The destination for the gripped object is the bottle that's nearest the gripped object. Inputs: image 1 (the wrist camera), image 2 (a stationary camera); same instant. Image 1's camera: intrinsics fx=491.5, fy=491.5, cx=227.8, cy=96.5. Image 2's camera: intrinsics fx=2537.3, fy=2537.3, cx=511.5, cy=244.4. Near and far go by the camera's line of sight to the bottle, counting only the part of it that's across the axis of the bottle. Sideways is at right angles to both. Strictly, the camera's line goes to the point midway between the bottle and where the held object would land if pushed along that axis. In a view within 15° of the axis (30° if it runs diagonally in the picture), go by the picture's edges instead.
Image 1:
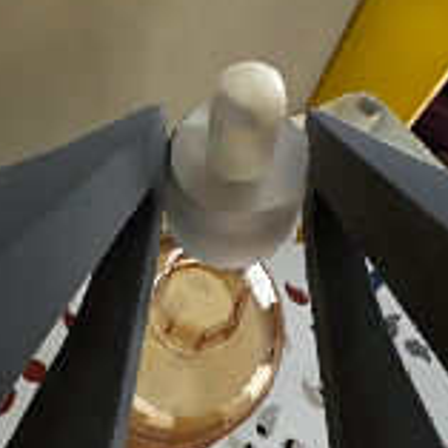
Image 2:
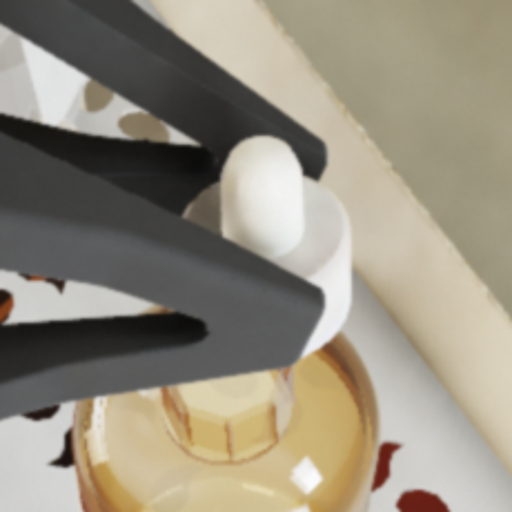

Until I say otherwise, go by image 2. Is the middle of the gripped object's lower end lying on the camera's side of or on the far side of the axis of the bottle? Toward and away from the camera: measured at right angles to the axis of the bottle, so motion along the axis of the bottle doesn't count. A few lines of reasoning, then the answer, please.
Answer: Image 2: lower end at (265, 298), bottle at (225, 366)
Image 1: lower end at (230, 203), bottle at (205, 284)
Let g be the gap along the axis, d the offset away from image 2's camera, and s the offset to the right in image 2
s ≈ 6.4 mm
In image 2 it looks 9.2 mm out along the axis: 0.45 g + 0.89 d - 0.02 s = 9.2
In image 1 it looks 14.5 mm out along the axis: 0.4 g - 0.41 d + 0.82 s = 14.5
Solving: g = 22.3 mm, d = -0.8 mm
=> camera's side
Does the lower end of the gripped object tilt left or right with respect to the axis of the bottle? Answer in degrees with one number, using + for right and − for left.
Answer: 2
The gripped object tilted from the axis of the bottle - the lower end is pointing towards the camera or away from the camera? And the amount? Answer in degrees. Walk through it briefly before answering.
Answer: If it were straight, the gripped object would be seen about 28° from end-on
It's seen about 40° from end-on
Its back end leans 40 - 28 = 12° away from the camera, so its lower end points towards the camera
=> 12° towards
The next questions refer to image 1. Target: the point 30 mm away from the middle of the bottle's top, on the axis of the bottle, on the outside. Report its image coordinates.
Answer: (238, 214)
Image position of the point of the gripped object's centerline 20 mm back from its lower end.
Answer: (233, 141)
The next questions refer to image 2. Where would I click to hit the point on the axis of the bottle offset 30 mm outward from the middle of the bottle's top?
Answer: (218, 270)
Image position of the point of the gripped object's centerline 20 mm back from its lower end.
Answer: (255, 205)
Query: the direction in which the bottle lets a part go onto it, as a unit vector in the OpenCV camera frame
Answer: [-0.06, 0.49, 0.87]
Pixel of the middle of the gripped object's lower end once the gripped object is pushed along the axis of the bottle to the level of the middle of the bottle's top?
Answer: (269, 368)
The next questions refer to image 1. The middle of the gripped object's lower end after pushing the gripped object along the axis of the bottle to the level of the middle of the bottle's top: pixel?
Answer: (208, 254)
